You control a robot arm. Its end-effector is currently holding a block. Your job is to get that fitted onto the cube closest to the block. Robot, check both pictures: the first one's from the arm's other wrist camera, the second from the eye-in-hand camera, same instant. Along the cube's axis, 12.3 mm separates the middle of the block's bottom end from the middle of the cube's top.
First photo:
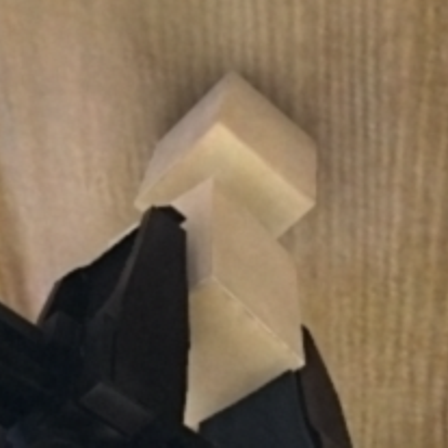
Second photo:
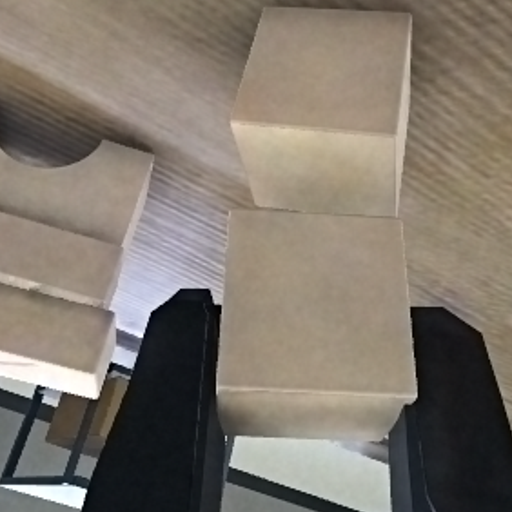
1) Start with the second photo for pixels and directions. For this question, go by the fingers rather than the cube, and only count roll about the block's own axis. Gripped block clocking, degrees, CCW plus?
-5°
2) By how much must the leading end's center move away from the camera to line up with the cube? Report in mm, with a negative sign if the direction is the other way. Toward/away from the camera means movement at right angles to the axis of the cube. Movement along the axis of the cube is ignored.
-5
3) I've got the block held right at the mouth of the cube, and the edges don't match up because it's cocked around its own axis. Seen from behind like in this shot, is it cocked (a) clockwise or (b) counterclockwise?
a
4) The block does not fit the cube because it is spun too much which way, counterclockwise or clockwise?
clockwise
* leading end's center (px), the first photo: (201, 249)
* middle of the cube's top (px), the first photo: (223, 205)
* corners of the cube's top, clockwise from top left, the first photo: (131, 205), (218, 120), (317, 205), (228, 282)
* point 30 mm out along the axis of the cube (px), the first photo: (207, 287)
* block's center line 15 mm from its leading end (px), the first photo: (201, 300)
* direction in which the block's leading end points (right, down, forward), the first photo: [-0.06, -0.53, 0.85]
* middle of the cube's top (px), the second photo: (317, 176)
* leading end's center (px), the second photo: (307, 247)
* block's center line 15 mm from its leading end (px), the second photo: (307, 327)
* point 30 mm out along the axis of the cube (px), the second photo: (288, 331)
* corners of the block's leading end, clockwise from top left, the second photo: (229, 204), (401, 213), (372, 282), (228, 275)
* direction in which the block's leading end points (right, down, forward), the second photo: [0.03, -0.80, 0.60]
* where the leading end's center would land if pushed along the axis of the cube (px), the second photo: (318, 190)
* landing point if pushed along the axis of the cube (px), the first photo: (208, 218)
